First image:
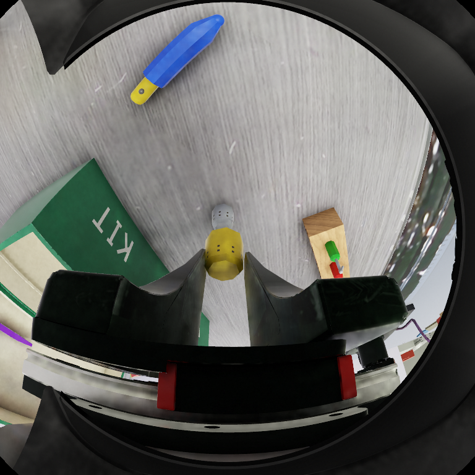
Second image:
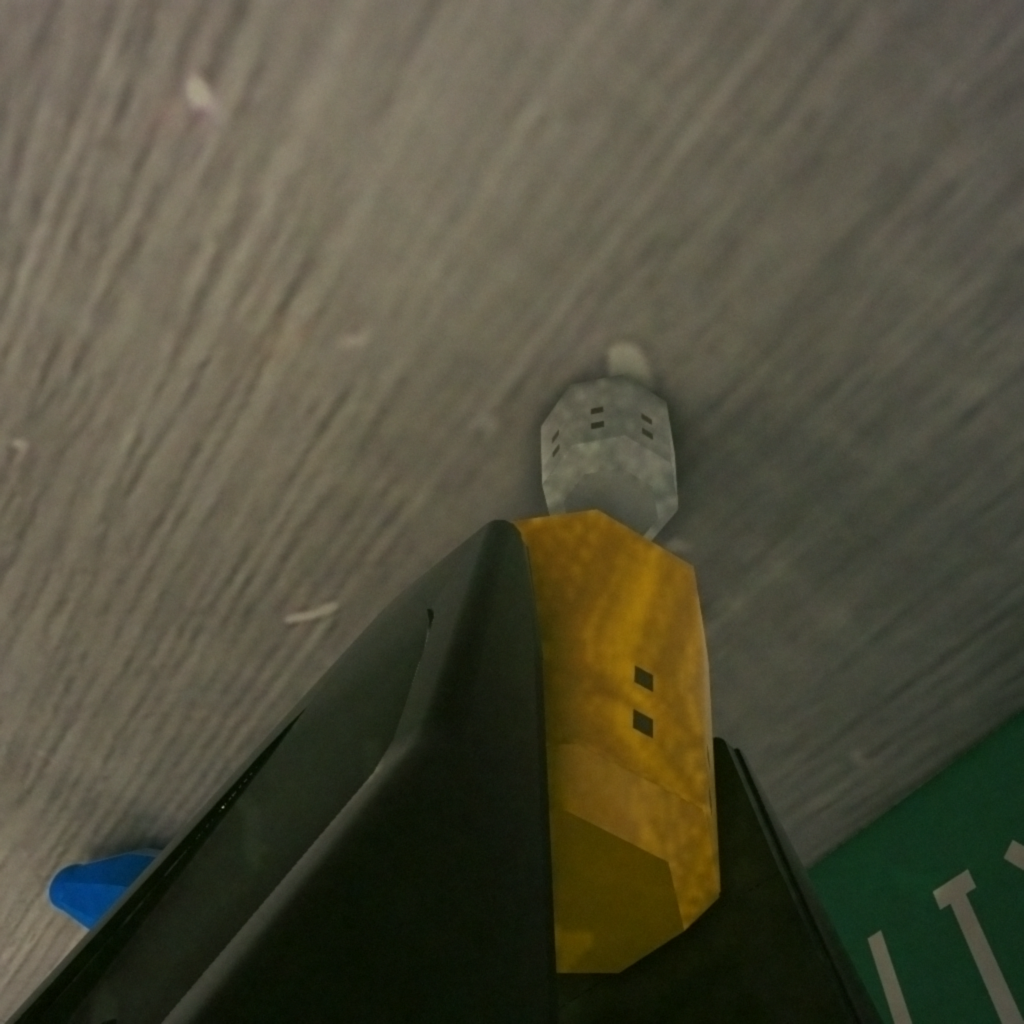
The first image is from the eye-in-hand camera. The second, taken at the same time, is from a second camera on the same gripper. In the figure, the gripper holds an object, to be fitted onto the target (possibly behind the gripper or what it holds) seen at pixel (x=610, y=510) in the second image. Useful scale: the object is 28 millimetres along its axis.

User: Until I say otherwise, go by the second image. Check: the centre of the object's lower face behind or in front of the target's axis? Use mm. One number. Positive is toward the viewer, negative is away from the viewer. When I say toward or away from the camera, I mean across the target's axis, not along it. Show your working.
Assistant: The second image: leading end at [568, 623], target at [610, 510]
The first image: leading end at [224, 242], target at [222, 228]
Let g be the gap along the axis, d the offset away from the second image's camera, and s the offset to the right in the second image
s ≈ -4.5 mm
In the second image it looks 10.7 mm out along the axis: 0.5 g + 0.87 d + 0.04 s = 10.7
In the first image it looks 9.8 mm out along the axis: 0.65 g - 0.46 d + 0.6 s = 9.8
Solving: g = 20.0 mm, d = 1.0 mm
So: -1.0
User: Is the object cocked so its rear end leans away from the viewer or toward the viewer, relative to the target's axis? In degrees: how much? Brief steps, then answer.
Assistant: Leading end at [568, 623]
10 mm back along its center line: [560, 699]
If it were straight, that would be at [565, 695]
The difference has a component of 3.8 px away from the viewer
At about 8.72 px/mm, that's 3.8 / 8.72 = 0.4 mm
Its rear end leans asin(0.4 / 10) = 2° that way, so its leading end points toward the viewer
So: 2 degrees away
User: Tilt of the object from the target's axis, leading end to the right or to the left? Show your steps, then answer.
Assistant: Leading end at [568, 623]
10 mm back along its center line: [560, 699]
If it were straight, that would be at [565, 695]
The difference has a component of 5.3 px to the left
At about 11.69 px/mm, that's 5.3 / 11.69 = 0.5 mm
Its rear end leans asin(0.5 / 10) = 3° that way, so its leading end points to the right
So: Right
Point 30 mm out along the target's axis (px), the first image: [221, 256]
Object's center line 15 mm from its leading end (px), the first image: [224, 256]
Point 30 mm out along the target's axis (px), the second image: [618, 686]
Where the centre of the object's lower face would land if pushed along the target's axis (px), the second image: [572, 518]
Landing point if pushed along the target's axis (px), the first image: [224, 224]
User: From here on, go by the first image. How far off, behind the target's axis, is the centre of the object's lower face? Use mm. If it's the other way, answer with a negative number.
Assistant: -4.2
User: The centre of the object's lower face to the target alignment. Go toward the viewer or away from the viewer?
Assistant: Away
